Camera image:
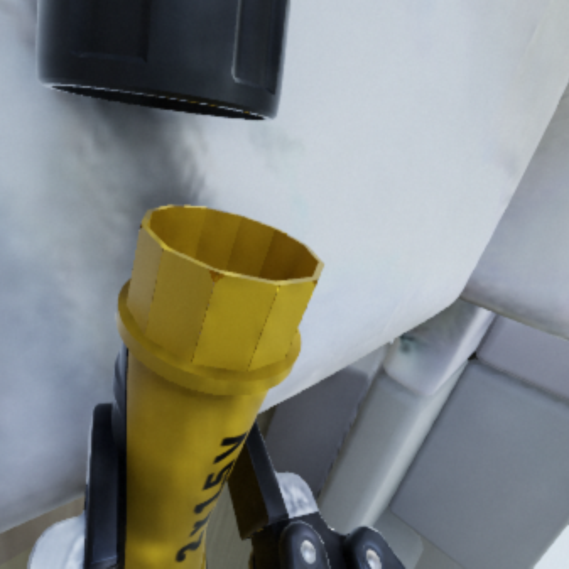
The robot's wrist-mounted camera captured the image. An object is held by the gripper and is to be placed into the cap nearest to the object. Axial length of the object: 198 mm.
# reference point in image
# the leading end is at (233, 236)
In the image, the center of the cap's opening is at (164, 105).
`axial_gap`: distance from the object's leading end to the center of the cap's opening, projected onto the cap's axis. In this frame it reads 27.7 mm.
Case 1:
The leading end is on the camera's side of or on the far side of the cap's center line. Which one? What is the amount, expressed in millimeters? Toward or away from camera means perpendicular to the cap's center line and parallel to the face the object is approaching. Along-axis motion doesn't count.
Unclear from this view: probably between 10 mm to the camera's side and 2 mm to the far side. A closer look or another angle would help.

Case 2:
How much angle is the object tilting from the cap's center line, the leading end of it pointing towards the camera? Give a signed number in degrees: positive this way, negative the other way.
1.2

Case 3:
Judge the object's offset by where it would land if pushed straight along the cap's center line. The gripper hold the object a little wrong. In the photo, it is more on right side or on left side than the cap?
Right side

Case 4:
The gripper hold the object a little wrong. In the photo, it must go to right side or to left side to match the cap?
Left side

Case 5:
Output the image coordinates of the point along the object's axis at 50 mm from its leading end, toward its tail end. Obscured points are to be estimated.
(189, 384)

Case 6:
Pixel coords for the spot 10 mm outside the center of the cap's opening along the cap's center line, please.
(161, 149)

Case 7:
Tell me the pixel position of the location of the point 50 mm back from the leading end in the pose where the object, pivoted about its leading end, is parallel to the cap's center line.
(207, 389)

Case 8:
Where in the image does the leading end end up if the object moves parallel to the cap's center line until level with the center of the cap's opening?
(253, 116)

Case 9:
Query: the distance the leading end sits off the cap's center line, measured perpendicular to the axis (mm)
21 mm
